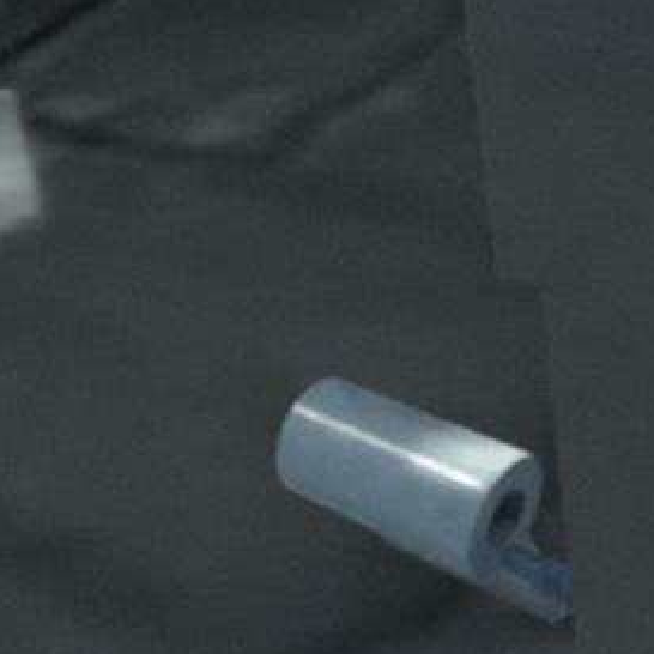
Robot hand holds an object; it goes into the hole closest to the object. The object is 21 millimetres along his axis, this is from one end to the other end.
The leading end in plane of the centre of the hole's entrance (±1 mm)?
yes
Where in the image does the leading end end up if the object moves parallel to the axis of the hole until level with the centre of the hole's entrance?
x=497, y=549
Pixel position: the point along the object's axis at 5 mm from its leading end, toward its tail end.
x=536, y=571
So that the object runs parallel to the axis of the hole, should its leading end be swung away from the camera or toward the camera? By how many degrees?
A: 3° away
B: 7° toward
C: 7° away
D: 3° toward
C
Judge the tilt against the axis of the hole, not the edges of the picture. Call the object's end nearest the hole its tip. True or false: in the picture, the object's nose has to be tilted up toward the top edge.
False
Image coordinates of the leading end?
x=498, y=549
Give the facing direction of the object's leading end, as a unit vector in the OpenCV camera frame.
[-0.73, -0.48, 0.49]
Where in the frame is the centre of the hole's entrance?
x=506, y=517
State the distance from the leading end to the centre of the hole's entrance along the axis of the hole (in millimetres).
0
